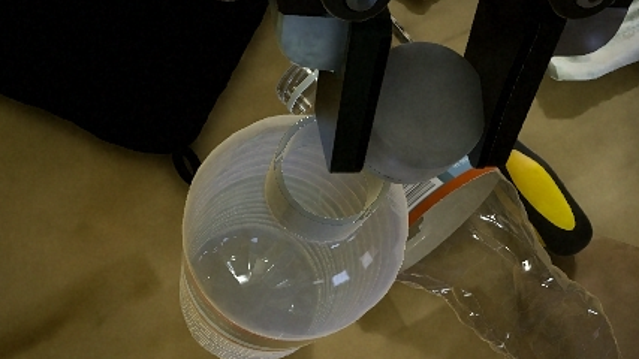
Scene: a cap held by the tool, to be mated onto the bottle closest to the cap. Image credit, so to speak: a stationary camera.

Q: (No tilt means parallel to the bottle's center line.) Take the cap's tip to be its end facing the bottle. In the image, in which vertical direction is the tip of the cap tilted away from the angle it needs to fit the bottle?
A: Up
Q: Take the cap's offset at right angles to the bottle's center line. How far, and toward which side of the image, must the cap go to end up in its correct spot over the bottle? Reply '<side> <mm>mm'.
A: left 14.6mm
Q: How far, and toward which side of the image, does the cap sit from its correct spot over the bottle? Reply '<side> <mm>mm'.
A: right 14.6mm
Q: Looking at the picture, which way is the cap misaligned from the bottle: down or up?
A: Up
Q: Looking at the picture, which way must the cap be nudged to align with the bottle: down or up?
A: Down
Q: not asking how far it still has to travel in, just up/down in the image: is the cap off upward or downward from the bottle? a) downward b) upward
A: b
